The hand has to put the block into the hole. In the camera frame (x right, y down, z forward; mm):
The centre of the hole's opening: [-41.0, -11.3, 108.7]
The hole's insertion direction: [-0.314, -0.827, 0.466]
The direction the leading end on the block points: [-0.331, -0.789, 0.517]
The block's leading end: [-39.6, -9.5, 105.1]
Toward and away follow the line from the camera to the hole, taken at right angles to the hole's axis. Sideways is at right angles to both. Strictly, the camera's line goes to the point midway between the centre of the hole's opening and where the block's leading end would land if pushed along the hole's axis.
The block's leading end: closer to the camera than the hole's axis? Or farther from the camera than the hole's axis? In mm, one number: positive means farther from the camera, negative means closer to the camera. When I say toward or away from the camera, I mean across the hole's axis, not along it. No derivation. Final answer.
-2.3
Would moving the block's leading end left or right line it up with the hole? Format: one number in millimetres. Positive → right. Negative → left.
0.2
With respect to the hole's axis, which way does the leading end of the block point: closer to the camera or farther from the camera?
Farther
